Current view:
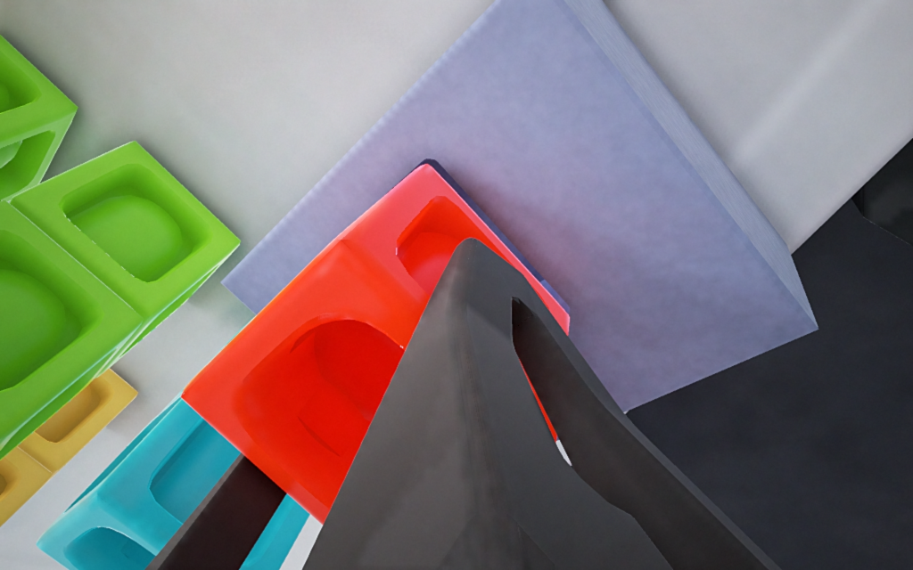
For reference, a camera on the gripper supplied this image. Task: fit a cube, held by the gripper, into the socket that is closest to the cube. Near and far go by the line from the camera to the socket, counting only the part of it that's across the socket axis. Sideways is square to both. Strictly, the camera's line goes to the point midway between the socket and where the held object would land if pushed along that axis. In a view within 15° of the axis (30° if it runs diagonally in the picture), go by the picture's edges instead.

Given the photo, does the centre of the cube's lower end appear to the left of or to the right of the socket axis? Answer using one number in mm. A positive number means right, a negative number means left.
0.7
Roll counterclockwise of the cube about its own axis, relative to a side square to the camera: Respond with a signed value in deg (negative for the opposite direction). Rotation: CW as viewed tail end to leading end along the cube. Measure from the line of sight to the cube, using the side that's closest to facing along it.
-17
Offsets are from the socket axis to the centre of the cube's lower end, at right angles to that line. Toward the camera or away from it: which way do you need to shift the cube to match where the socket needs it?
Away
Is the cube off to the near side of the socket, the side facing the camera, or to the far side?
near
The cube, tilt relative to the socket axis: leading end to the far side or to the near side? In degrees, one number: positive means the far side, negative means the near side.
8
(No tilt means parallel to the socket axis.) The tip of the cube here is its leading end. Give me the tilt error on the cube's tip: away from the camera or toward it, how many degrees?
Away from the camera, 8°
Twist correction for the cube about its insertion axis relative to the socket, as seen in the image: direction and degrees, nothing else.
clockwise 2°
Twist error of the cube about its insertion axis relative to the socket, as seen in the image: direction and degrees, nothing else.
counterclockwise 2°
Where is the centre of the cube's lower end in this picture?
[429, 300]
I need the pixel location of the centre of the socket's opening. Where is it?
[432, 288]
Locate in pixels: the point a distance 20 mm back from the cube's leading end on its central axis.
[401, 346]
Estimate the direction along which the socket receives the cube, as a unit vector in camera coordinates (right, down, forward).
[0.27, -0.53, 0.80]
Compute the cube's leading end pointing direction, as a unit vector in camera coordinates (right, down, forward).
[0.22, -0.42, 0.88]
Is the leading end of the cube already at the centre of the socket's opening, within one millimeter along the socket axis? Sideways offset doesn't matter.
No
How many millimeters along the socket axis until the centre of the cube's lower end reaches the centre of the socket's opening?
7.1 mm
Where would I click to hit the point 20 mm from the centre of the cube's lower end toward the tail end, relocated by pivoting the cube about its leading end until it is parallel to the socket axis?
[397, 357]
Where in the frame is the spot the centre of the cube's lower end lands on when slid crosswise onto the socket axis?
[422, 305]
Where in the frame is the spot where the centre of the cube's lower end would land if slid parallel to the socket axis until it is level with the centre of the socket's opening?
[439, 283]
